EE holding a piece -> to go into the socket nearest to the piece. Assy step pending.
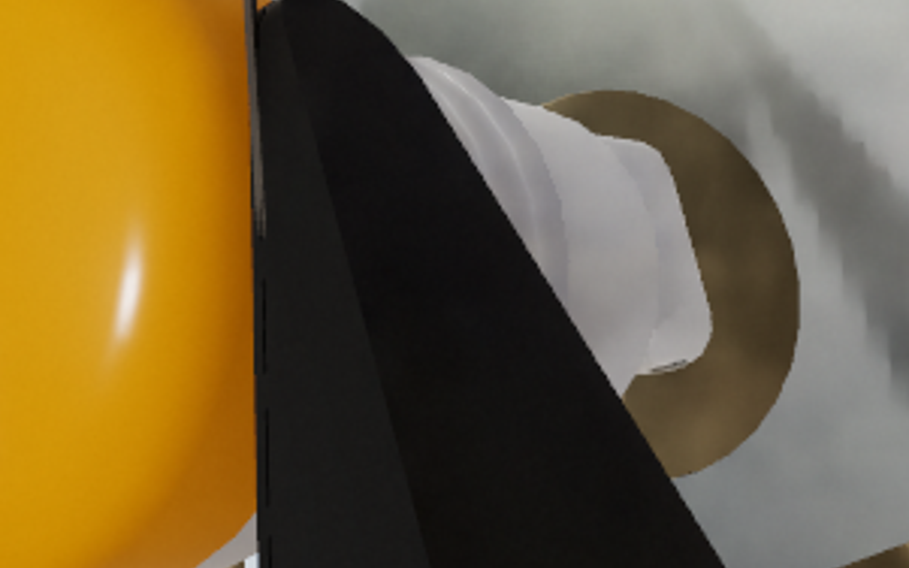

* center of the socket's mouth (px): x=614, y=283
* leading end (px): x=595, y=279
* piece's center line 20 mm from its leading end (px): x=381, y=265
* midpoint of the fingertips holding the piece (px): x=42, y=180
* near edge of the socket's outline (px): x=793, y=245
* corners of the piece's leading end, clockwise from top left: x=471, y=215, x=674, y=142, x=733, y=350, x=518, y=413
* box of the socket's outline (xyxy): [450, 89, 800, 483]
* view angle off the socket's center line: 27°
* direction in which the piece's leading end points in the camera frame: [0.65, 0.19, 0.74]
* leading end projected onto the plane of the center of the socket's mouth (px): x=610, y=276
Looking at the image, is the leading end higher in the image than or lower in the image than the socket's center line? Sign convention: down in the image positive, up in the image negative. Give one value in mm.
-0.4
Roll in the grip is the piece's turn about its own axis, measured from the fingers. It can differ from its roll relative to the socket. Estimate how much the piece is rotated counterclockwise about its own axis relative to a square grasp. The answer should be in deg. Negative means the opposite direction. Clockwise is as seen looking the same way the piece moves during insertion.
-11
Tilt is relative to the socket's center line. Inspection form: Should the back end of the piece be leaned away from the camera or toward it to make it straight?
The back end should be leaned 2° toward the camera.
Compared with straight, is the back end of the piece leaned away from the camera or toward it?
Away from the camera
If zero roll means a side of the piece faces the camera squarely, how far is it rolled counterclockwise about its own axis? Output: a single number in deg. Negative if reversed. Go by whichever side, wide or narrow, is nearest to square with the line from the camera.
+19
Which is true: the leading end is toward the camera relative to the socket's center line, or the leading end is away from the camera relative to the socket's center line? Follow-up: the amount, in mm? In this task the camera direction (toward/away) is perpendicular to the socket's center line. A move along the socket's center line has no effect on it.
0.2 mm away
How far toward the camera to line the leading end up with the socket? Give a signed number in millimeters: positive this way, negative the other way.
+0.2
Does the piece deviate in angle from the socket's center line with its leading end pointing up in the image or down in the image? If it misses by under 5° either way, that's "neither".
down
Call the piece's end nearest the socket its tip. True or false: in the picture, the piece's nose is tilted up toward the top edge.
False
